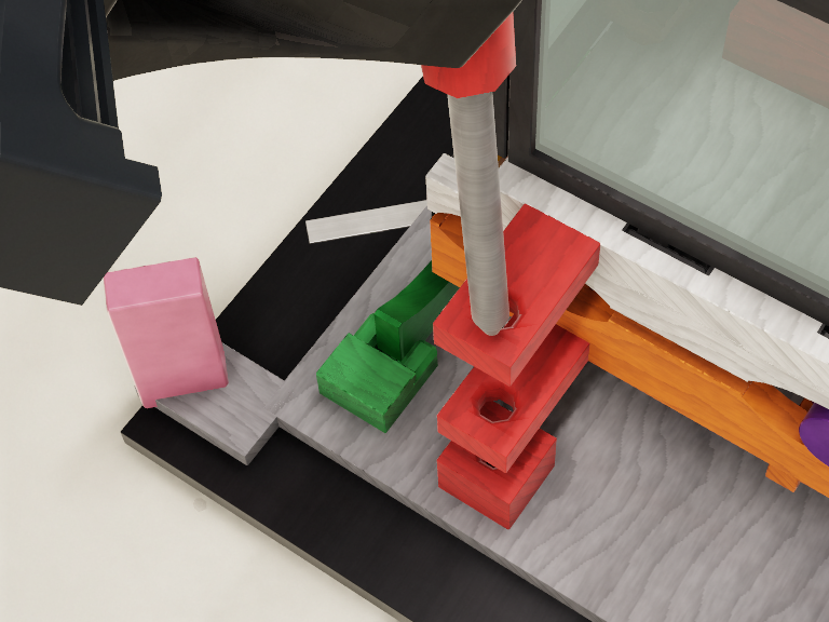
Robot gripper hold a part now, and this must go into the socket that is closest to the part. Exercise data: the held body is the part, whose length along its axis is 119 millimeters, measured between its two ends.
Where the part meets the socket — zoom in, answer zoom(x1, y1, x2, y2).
zoom(380, 220, 590, 430)
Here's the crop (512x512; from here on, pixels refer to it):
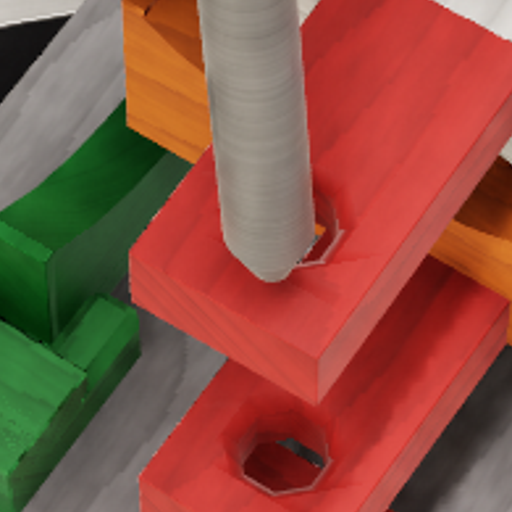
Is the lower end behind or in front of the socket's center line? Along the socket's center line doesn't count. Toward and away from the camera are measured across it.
In front
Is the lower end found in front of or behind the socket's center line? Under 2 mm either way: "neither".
In front
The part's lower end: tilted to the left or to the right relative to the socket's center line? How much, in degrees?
3 deg right
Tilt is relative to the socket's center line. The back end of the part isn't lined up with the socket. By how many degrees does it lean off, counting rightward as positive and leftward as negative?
-3°
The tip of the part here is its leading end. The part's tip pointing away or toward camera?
toward
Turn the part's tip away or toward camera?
away
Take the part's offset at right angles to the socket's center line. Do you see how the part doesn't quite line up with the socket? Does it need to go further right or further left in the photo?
It needs to go further right.
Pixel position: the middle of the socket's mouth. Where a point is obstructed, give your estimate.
(289, 214)
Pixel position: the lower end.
(272, 267)
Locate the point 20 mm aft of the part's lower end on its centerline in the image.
(260, 134)
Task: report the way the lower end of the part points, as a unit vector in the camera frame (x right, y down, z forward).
[0.09, 0.57, 0.82]
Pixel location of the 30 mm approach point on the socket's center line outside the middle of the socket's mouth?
(290, 29)
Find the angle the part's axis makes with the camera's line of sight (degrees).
34
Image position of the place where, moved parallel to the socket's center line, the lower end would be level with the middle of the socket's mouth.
(272, 279)
